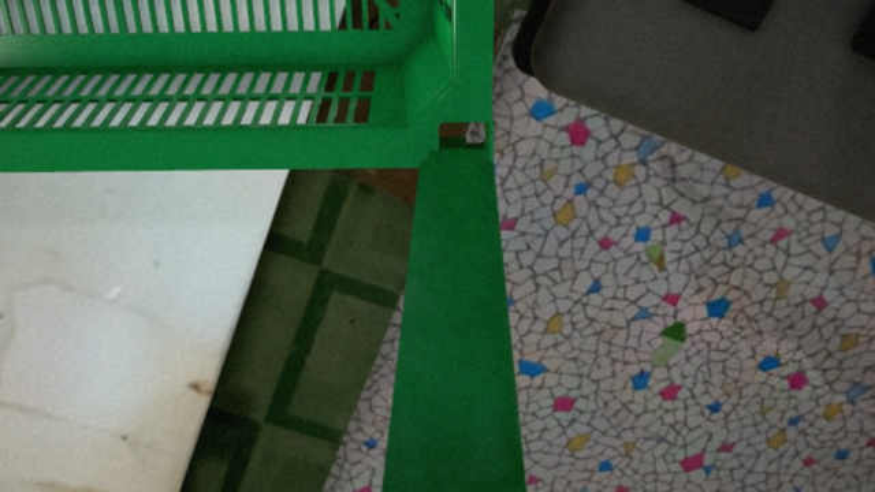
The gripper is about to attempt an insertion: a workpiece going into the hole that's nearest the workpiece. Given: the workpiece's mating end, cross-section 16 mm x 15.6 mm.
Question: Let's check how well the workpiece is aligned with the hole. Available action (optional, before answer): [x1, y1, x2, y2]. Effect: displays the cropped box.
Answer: [300, 20, 570, 290]
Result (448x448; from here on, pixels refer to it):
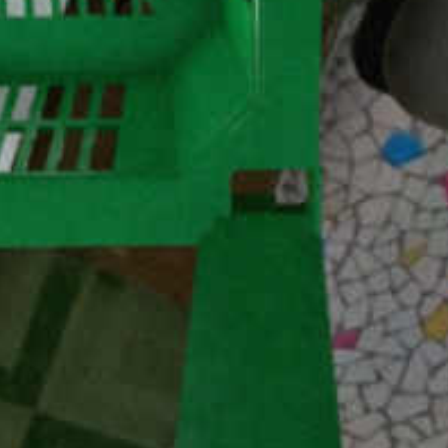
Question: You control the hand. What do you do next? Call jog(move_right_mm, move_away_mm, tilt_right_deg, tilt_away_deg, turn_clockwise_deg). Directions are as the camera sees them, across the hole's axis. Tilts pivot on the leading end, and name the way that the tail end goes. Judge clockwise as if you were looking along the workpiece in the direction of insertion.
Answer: jog(2.2, 4.6, 1, 0, 1)
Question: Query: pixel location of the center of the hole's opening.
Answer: (272, 210)
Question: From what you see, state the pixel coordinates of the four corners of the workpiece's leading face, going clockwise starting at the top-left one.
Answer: (214, 215), (309, 212), (309, 300), (217, 302)
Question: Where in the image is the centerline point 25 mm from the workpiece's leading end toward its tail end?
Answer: (262, 322)
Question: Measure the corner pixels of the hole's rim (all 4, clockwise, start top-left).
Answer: (229, 170), (315, 169), (313, 249), (230, 250)
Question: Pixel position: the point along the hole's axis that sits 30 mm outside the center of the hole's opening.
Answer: (276, 270)
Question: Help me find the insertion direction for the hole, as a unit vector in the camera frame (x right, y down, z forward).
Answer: [0.01, -0.45, 0.89]
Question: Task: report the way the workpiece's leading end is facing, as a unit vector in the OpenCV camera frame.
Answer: [0.02, -0.46, 0.89]
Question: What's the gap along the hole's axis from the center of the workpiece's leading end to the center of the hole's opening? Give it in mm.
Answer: 35.2 mm
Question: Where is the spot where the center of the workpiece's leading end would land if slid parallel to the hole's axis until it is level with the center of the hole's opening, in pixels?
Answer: (259, 188)
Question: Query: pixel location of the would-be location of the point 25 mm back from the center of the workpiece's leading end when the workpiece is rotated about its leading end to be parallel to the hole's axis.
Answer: (265, 321)
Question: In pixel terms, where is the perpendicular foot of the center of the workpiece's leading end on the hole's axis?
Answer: (277, 282)
